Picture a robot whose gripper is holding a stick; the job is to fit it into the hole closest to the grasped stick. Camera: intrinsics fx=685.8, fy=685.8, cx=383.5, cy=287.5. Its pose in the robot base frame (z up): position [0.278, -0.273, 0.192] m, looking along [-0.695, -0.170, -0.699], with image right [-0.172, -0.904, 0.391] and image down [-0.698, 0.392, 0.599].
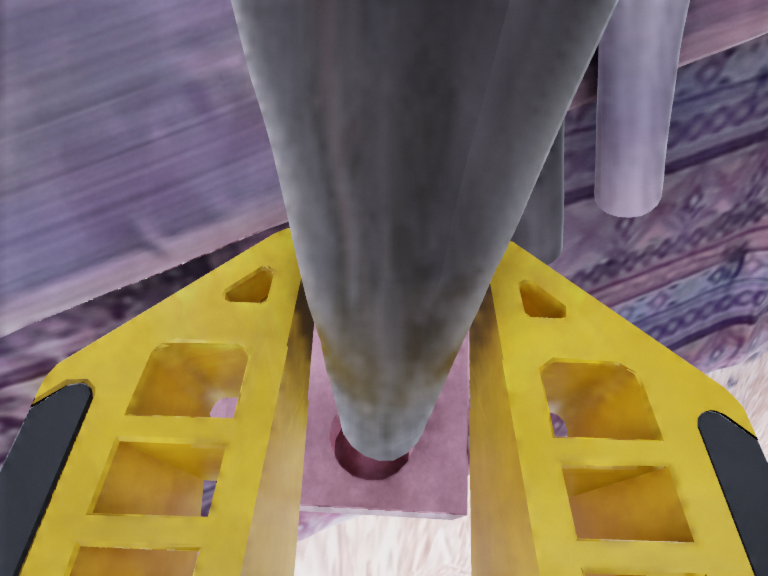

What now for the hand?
Shift the stick 3 mm left and 3 mm down in the image. Then push it straight in.
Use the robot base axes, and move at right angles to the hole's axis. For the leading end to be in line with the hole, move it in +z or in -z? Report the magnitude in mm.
+z, 1 mm
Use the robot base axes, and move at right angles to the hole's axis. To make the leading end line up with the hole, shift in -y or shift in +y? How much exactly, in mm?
+y, 4 mm
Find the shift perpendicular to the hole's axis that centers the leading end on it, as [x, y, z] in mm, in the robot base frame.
[-0.6, 3.5, 1.2]
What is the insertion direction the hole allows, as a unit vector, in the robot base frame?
[-0.89, 0.00, -0.45]
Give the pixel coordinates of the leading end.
(382, 417)
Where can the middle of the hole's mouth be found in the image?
(372, 436)
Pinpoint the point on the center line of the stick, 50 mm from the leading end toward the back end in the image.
(386, 372)
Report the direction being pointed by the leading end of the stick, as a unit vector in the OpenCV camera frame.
[-0.02, 0.35, 0.94]
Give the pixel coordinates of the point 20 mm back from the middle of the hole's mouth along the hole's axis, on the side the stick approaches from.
(373, 424)
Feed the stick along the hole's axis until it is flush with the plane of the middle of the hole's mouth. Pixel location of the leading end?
(381, 426)
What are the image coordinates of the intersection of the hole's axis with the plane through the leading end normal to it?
(372, 428)
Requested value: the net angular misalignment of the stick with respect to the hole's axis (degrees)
0 deg
